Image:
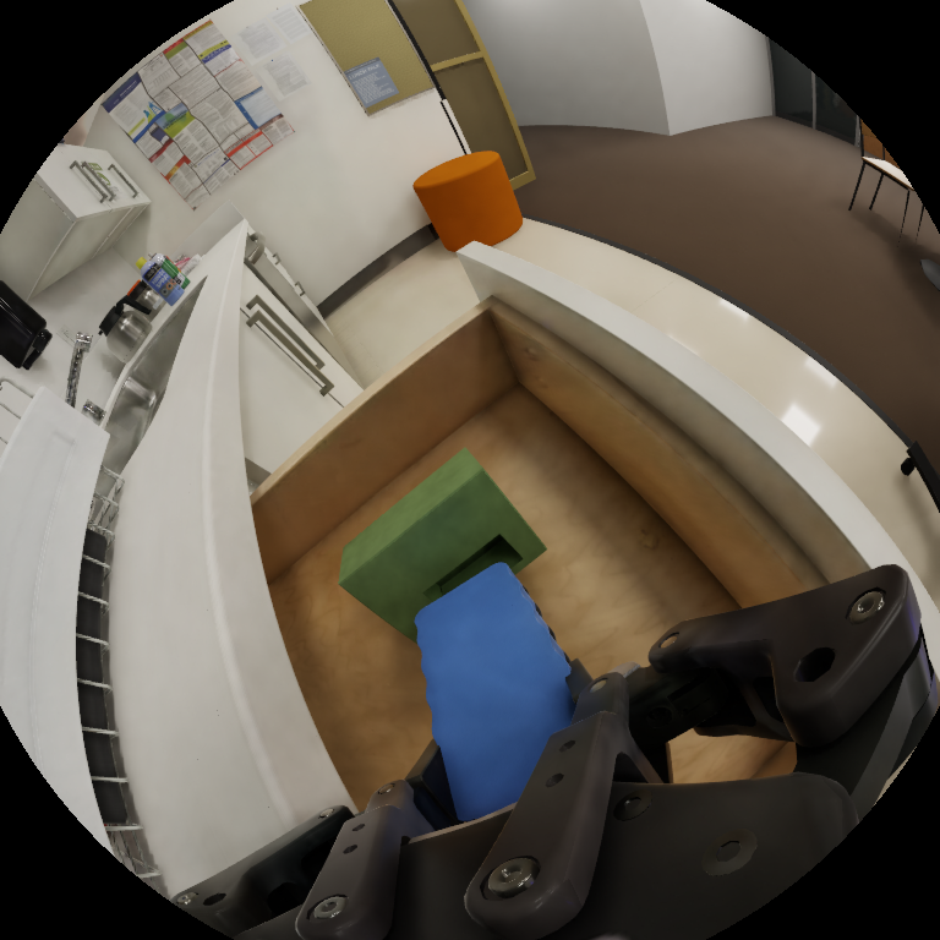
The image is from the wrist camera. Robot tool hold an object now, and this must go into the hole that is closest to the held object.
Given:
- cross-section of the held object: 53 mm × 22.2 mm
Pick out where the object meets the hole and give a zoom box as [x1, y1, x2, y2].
[260, 430, 670, 840]
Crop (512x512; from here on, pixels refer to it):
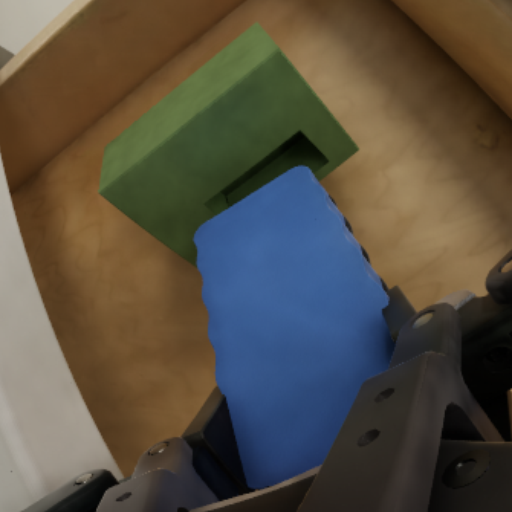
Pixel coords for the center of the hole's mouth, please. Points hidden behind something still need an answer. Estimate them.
x=267, y=183
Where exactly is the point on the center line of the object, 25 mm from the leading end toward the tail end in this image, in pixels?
x=277, y=254
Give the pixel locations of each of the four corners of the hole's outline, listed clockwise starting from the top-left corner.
x=202, y=204, x=301, y=128, x=329, y=161, x=236, y=231
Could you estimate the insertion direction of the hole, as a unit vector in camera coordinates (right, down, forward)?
[-0.23, -0.31, 0.92]
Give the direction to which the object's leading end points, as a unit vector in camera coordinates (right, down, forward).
[-0.21, -0.29, 0.93]
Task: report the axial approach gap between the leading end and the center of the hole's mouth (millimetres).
22
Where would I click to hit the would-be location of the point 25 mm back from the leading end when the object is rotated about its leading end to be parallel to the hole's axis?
x=278, y=255
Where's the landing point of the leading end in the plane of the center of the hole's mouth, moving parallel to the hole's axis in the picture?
x=250, y=180
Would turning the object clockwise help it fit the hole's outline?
No.
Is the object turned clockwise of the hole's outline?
Yes.
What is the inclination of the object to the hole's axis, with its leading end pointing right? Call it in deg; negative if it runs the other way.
+1
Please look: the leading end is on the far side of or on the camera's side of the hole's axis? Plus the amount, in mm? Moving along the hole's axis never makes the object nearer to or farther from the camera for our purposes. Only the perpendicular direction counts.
5 mm to the camera's side
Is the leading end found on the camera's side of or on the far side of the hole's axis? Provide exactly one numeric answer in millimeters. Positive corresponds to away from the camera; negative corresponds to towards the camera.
-5
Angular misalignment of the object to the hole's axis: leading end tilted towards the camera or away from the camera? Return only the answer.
Away
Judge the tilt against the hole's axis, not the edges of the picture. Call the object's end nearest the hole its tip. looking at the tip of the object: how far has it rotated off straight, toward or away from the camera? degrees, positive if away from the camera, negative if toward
+2°
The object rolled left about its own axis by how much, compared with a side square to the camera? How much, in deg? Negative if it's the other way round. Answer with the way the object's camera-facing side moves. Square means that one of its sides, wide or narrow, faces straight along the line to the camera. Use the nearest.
+17
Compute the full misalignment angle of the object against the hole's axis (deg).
2
